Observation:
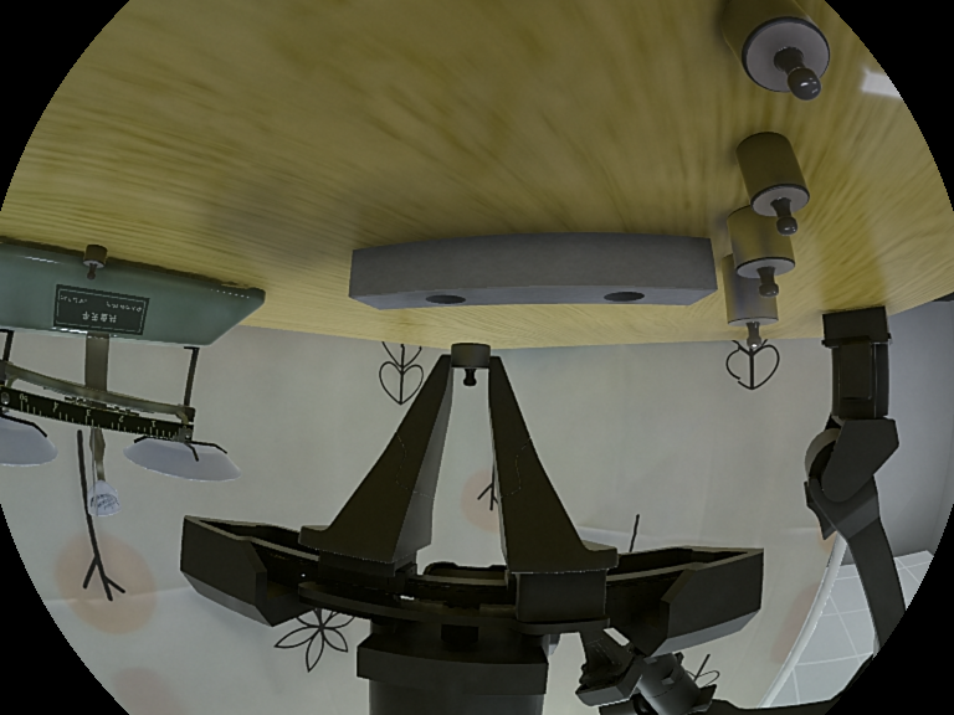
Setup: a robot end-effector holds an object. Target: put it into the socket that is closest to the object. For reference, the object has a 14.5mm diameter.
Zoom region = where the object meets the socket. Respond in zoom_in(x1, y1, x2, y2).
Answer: zoom_in(390, 260, 540, 410)
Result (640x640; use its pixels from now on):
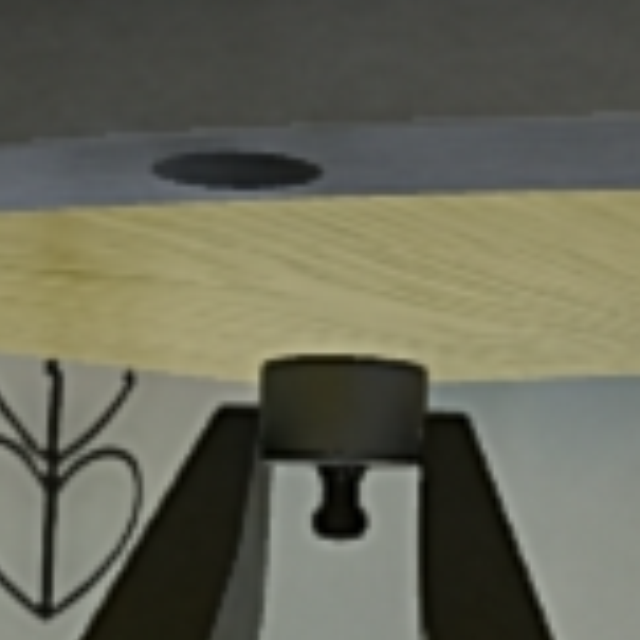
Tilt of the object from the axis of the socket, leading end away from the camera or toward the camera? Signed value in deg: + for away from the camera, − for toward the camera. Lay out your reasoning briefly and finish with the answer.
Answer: If it were straight, the object would be seen about 85° from end-on
It's seen about 83° from end-on
Its back end leans 85 - 83 = 2° toward the camera, so its leading end points away from the camera
Final answer: 2
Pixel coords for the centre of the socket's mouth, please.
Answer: [237, 171]
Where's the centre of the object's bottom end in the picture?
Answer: [344, 364]
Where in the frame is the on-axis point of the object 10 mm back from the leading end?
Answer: [341, 481]
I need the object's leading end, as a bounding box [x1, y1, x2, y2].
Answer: [260, 353, 429, 374]
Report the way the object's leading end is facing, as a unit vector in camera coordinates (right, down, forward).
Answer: [0.03, -1.00, 0.09]
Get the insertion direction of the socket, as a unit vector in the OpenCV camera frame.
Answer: [0.01, -1.00, 0.06]
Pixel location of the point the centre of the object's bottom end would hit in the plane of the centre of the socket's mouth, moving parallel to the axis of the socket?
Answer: [347, 168]
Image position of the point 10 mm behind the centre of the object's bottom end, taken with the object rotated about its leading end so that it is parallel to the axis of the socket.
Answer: [343, 481]
